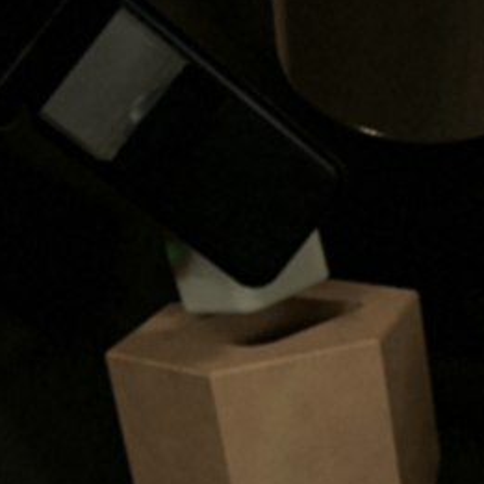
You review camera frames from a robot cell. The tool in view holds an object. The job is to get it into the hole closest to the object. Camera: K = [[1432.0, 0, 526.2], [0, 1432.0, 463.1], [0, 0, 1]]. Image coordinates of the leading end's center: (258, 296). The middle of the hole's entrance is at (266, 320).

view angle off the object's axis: 77 degrees
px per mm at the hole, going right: 6.9
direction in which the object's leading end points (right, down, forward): [0.19, 0.91, 0.38]
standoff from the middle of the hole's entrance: 3.2 mm
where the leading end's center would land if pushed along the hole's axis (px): (262, 317)
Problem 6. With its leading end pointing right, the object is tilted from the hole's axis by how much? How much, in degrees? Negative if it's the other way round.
5
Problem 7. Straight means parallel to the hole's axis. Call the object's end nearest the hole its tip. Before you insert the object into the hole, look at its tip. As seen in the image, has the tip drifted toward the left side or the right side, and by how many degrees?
The right side, 5 degrees
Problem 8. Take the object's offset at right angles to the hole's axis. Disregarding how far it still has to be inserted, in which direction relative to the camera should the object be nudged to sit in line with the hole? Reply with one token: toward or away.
toward
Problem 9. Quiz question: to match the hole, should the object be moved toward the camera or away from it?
Toward it
